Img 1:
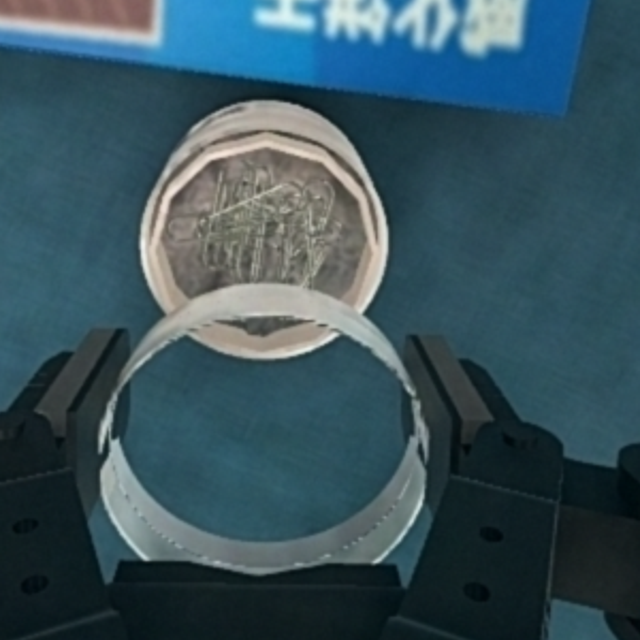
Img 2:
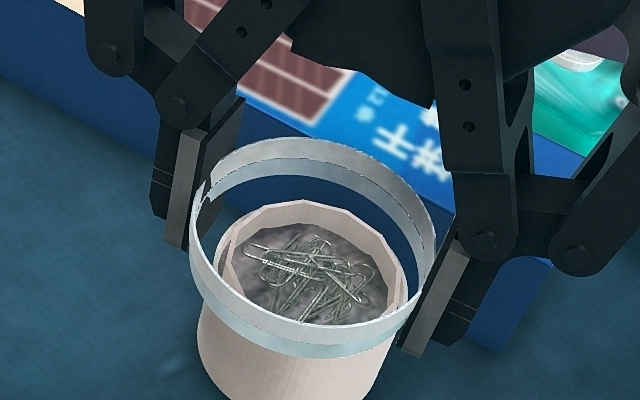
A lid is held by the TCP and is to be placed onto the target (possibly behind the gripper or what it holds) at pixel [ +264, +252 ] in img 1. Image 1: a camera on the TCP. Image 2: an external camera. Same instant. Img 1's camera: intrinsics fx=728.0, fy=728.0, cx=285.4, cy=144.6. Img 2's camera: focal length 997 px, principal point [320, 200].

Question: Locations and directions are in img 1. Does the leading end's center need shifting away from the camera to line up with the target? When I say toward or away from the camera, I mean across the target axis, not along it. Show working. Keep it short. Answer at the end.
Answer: Img 1: leading end at [264, 419], target at [264, 252]
Img 2: leading end at [306, 259], target at [315, 265]
Let g be the gap along the axis, d the offset away from img 1's camera, and s the offset to the right in img 1
s ≈ 0.2 mm
In img 1 it looks 31.6 mm out along the axis: 0.36 g + 0.93 d = 31.6
In img 2 it looks 0.5 mm out along the axis: 0.67 g - 0.73 d - 0.09 s = 0.5
Solving: g = 26.6 mm, d = 23.7 mm
Final answer: No
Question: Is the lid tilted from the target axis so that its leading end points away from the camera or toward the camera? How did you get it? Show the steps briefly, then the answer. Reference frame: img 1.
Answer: If it were straight, the lid would be seen about 33° from end-on
It's seen about 35° from end-on
Its tail end leans 35 - 33 = 2° away from the camera, so its leading end points toward the camera
Final answer: Toward
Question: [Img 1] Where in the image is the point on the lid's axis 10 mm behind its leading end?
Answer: [264, 453]
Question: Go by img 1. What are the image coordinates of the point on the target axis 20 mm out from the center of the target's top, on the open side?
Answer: [264, 290]
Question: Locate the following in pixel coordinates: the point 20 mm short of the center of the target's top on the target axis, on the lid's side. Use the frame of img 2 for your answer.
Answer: [332, 217]
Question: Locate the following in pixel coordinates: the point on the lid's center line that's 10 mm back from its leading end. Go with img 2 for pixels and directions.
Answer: [313, 233]
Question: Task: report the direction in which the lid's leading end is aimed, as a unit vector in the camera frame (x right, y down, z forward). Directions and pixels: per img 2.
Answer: [-0.20, 0.66, 0.72]
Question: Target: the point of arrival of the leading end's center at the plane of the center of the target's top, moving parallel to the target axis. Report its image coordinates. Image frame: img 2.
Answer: [284, 324]
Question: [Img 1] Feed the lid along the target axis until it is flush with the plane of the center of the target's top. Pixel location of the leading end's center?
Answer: [265, 350]
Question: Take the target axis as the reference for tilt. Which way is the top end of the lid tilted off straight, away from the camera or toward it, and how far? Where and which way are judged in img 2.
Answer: Toward the camera, 2 degrees
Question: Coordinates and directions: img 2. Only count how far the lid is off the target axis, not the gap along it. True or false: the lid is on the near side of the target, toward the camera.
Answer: True
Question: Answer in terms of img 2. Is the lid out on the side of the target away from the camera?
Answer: No
